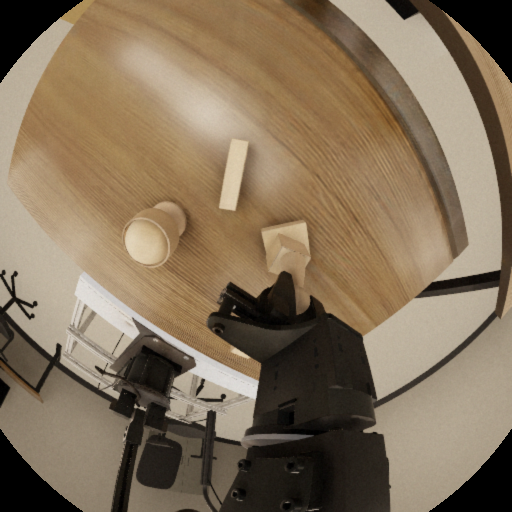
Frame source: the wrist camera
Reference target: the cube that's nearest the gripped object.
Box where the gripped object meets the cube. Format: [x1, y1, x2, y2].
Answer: [230, 220, 340, 330]
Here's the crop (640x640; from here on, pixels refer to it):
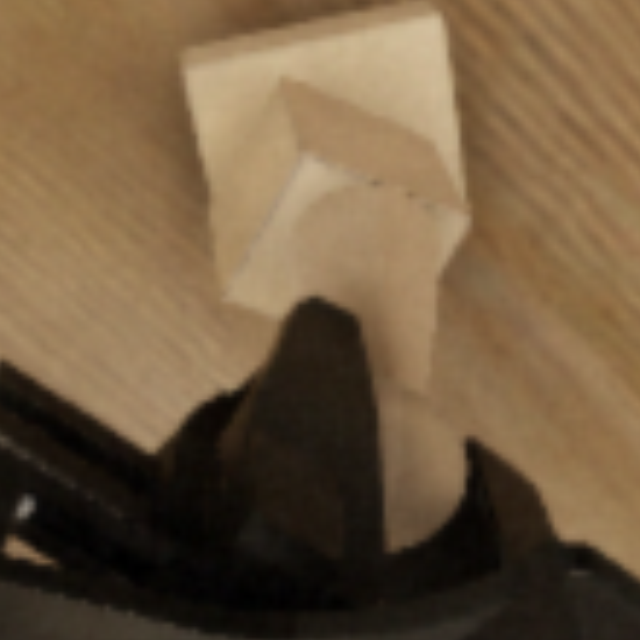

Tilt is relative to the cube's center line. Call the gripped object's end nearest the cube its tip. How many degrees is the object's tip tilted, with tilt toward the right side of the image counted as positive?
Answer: 6.2°

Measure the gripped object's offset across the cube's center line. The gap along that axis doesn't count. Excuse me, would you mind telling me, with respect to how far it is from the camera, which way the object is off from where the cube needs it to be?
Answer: Too near the camera

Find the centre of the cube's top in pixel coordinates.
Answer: (347, 261)

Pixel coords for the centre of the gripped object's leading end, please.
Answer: (363, 251)

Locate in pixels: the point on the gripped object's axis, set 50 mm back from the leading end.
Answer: (383, 466)

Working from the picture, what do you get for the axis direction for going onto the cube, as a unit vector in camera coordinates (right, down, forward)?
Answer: [-0.02, -0.49, 0.87]

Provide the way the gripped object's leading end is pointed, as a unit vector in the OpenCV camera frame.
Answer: [0.09, -0.50, 0.86]

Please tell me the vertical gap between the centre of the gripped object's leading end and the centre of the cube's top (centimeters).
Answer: 0.17 cm

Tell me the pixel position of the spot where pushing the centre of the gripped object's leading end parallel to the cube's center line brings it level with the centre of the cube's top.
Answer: (361, 246)

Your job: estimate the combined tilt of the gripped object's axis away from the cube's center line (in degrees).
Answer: 6.4°
